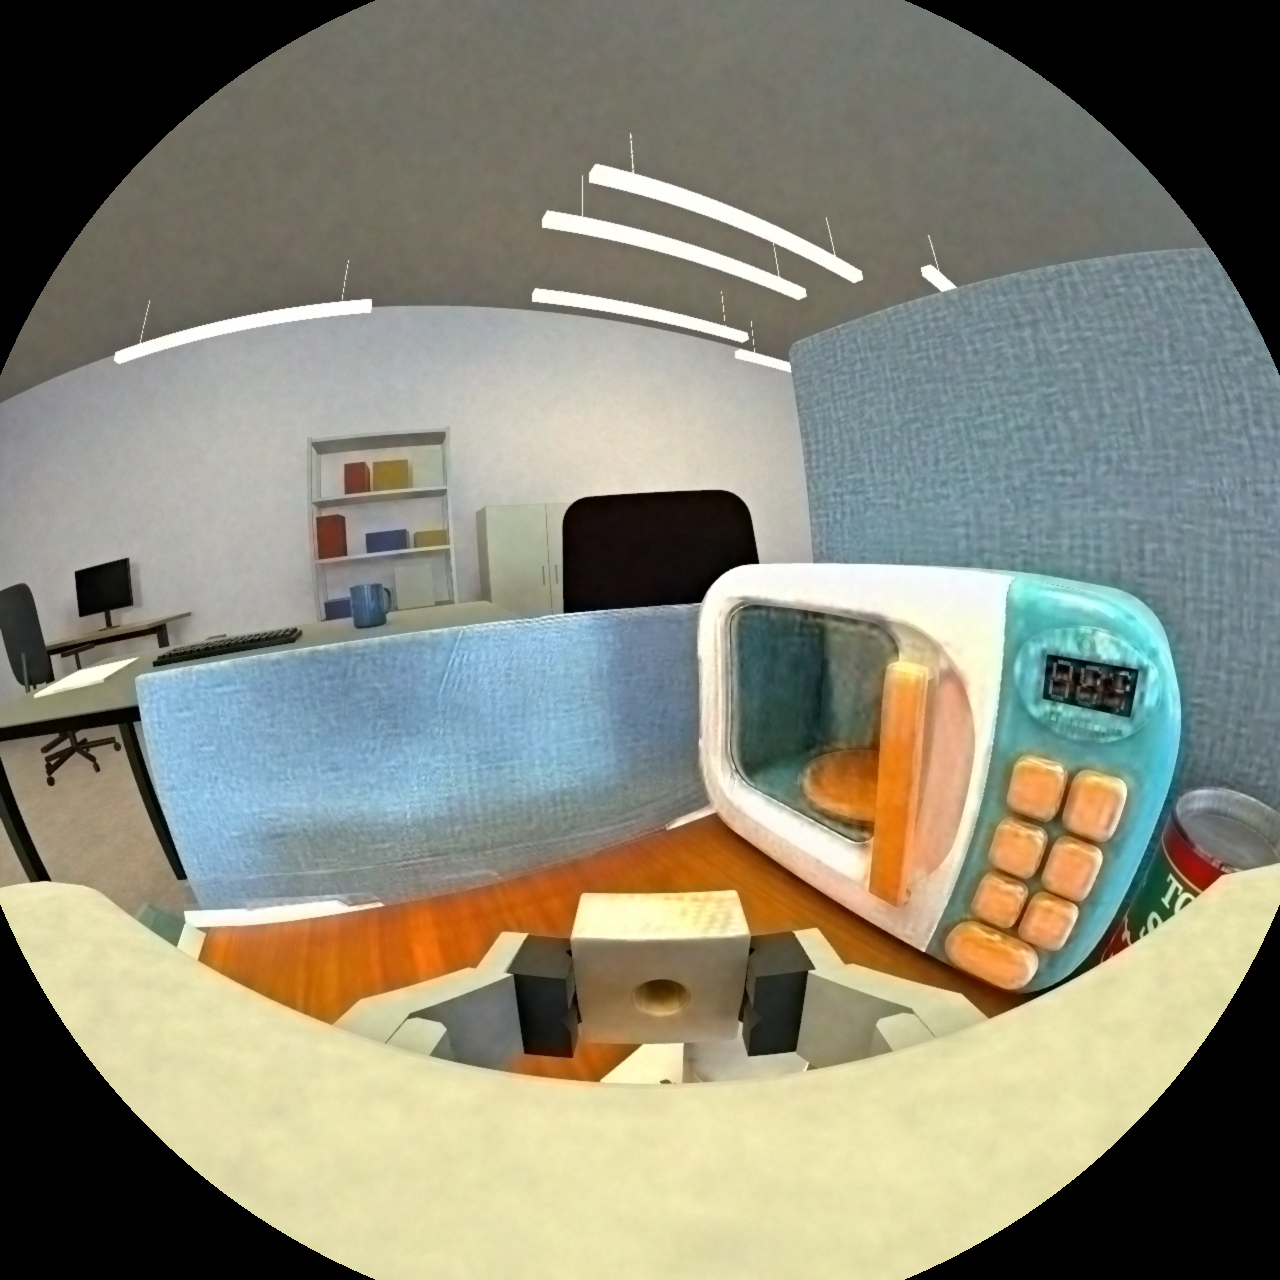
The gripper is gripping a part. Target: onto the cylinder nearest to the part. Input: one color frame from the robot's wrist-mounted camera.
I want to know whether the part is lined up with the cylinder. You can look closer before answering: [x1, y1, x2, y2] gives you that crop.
[480, 800, 940, 1260]
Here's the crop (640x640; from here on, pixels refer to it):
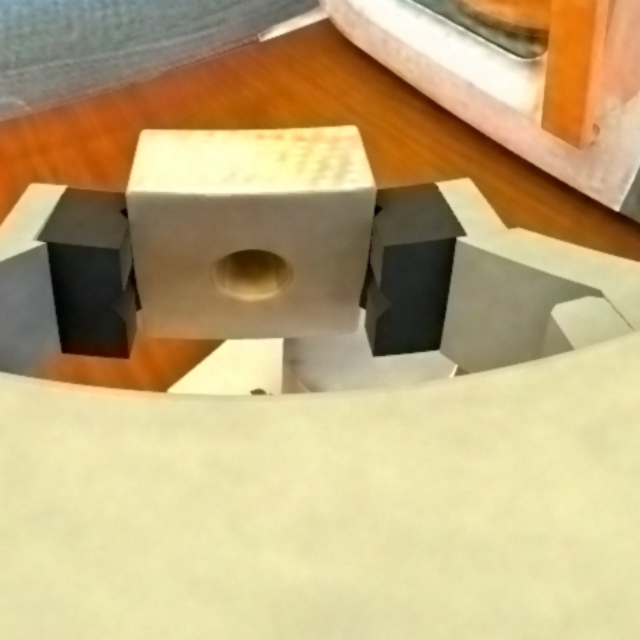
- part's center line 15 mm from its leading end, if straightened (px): (247, 247)
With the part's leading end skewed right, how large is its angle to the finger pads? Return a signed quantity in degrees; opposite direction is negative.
0
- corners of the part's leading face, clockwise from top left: (153, 271), (344, 268), (358, 334), (143, 338)
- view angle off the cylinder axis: 30°
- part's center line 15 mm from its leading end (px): (250, 236)
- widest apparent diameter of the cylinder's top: 181 px
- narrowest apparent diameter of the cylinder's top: 140 px
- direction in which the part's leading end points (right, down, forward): [0.02, 1.00, 0.06]
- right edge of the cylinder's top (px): (464, 335)
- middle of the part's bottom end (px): (250, 305)
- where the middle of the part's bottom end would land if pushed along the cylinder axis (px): (251, 347)
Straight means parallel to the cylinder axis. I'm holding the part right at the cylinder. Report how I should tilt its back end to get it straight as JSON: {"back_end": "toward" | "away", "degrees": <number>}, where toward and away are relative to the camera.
{"back_end": "toward", "degrees": 8}
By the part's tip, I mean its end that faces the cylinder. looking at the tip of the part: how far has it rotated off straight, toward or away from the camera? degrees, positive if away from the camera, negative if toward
-8°
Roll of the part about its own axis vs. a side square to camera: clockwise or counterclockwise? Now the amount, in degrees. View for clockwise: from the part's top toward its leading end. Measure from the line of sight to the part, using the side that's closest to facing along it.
1° counterclockwise
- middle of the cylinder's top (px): (374, 338)
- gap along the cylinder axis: 13.8 mm
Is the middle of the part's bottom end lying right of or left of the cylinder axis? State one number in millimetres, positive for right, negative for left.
-19.2
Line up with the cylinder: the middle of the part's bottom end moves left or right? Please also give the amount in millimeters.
19.2 mm right
